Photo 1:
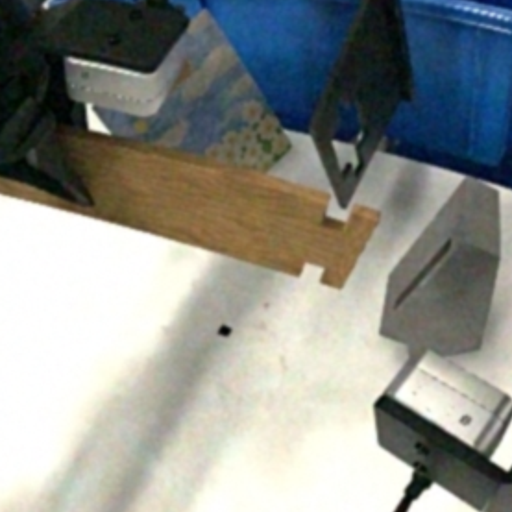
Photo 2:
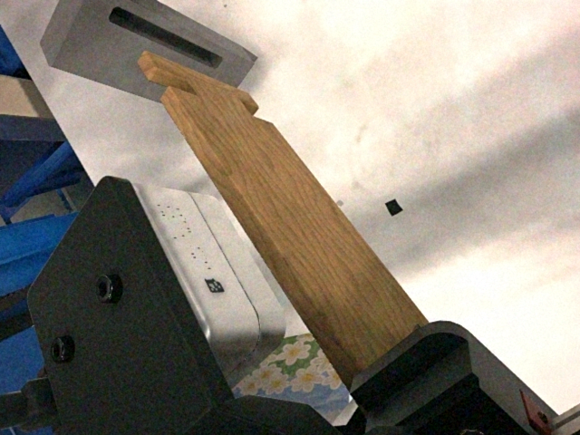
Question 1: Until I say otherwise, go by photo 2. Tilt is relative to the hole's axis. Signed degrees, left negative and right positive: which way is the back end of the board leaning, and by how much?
+2°
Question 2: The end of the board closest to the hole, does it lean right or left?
It leans left.
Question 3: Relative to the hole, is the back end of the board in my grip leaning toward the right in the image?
Yes
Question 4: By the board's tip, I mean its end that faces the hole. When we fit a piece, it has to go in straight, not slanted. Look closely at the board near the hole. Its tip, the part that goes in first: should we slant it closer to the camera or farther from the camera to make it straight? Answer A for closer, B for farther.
B
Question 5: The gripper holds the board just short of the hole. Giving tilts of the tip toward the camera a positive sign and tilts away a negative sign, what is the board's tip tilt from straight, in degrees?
+3°
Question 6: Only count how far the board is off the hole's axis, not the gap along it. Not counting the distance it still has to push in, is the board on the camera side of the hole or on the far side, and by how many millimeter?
On the camera side, 1.7 mm.
